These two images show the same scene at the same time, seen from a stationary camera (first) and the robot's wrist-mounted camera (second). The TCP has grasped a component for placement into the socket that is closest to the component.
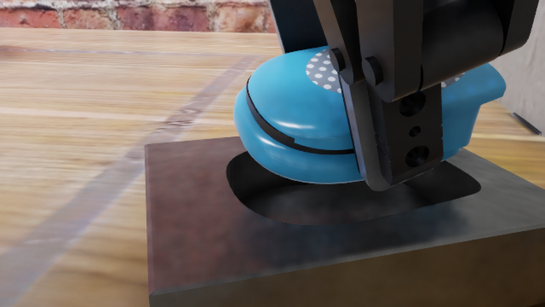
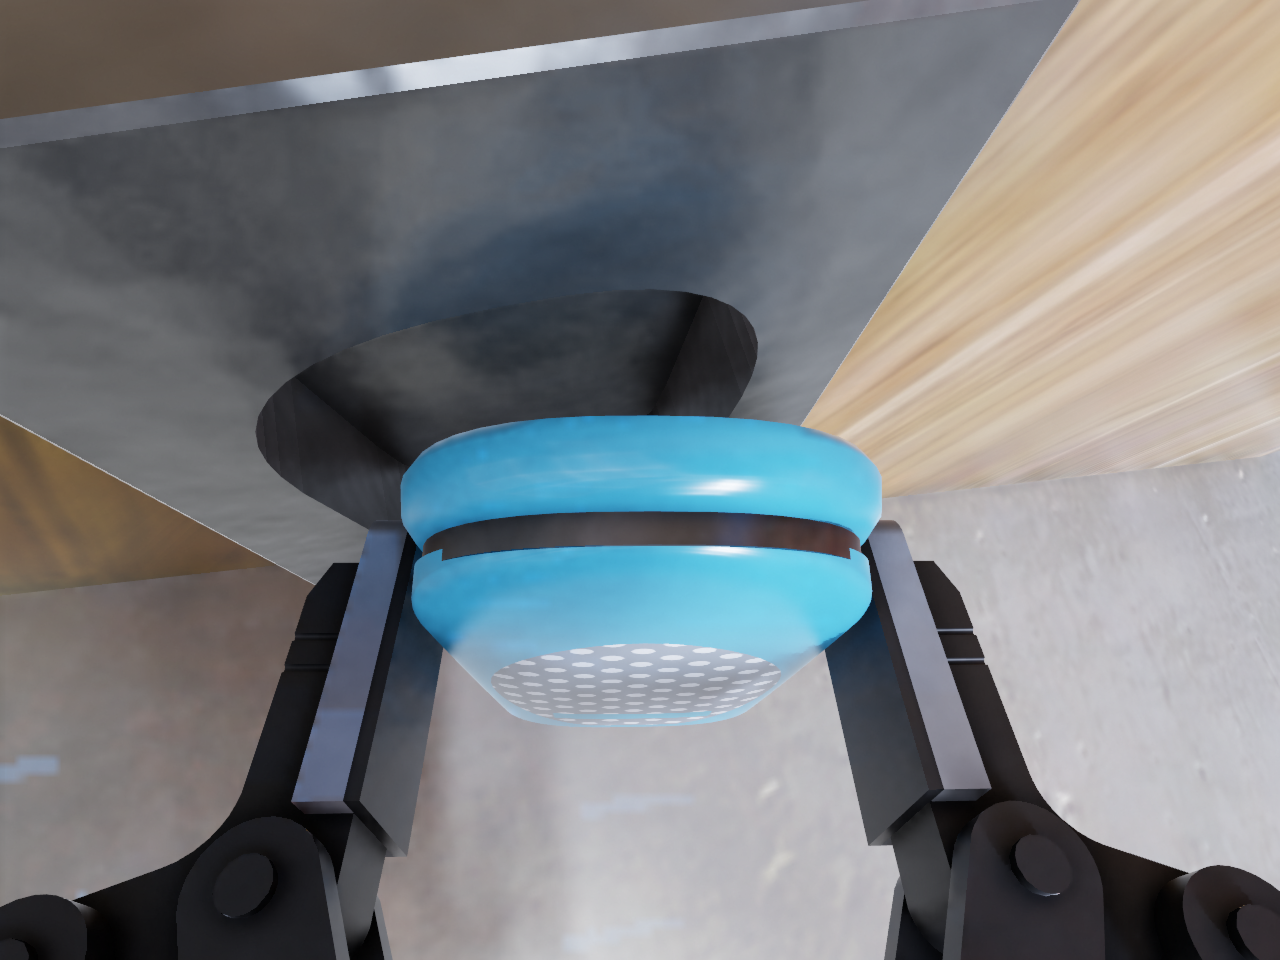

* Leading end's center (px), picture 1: (342, 130)
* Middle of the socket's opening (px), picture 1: (344, 171)
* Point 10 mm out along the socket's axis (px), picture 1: (346, 143)
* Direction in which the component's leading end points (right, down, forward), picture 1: [-0.09, 0.82, 0.57]
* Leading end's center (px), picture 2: (635, 513)
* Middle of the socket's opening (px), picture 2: (535, 460)
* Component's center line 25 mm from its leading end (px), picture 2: (637, 692)
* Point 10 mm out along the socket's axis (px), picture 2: (551, 525)
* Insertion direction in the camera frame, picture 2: [-0.26, -0.91, 0.32]
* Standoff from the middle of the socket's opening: 10 mm
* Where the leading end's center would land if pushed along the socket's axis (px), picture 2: (618, 452)
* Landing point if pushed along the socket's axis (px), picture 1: (341, 156)
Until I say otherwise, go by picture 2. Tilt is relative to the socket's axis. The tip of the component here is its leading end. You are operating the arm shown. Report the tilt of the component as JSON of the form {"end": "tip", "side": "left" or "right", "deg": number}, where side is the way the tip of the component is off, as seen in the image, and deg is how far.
{"end": "tip", "side": "right", "deg": 14}
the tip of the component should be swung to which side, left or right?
left
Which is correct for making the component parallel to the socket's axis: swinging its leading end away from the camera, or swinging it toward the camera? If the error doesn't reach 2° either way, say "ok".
ok
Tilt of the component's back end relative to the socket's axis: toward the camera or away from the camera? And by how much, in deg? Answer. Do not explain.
0°
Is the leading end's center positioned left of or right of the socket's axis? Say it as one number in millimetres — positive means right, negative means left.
12
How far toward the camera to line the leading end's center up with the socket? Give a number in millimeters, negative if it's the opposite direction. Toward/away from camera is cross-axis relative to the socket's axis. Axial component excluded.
5
